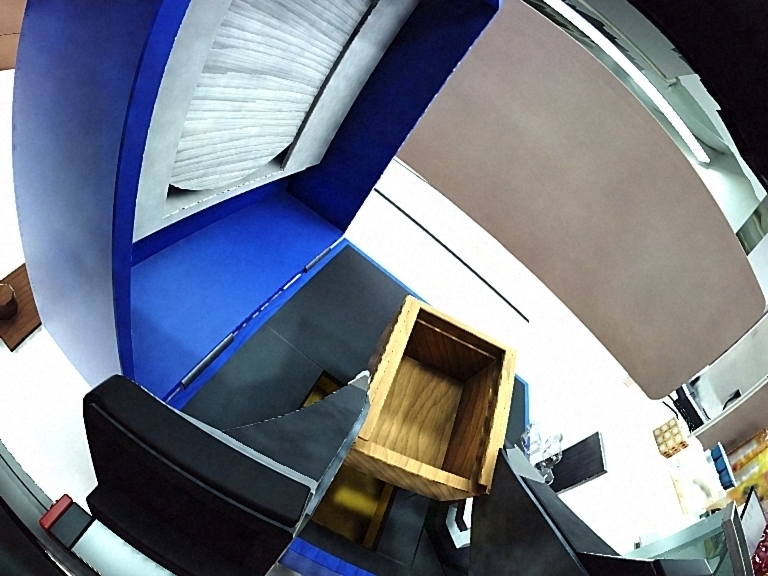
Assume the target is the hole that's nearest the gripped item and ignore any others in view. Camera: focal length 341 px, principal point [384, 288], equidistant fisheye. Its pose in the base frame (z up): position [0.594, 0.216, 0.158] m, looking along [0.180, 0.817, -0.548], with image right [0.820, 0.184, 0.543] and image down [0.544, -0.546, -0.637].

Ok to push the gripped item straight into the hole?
No. Tilt the gripped item's rear end 19 deg away from the camera, pivoting on its leading end. Turn it 6 deg clockwise, as seen from its rear end. Shift the gripped item 23.2 mm toward the camera. Then slide it straight in.
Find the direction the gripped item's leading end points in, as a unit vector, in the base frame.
[0.19, 0.25, -0.95]
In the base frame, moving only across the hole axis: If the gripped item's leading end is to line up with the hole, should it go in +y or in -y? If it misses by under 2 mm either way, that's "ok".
-y
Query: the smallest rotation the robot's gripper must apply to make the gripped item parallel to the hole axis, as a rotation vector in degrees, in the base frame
[-15, 11, 0]
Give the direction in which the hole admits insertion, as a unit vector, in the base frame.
[0.00, 0.00, -1.00]
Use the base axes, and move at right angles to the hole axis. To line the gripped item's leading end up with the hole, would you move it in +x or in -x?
-x
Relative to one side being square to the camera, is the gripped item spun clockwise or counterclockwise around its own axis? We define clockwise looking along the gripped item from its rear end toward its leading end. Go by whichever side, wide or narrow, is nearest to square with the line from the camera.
Counterclockwise
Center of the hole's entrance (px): [346, 457]
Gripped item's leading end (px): [408, 417]
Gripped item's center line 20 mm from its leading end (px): [430, 403]
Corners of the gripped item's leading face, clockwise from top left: [378, 338], [471, 383], [440, 501], [326, 456]
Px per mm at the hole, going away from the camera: 2.2
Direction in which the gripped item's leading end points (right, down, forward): [-0.31, 0.57, 0.76]
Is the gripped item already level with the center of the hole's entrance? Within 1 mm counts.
No
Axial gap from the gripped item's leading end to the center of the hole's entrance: 16.1 mm
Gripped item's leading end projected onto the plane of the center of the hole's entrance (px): [385, 432]
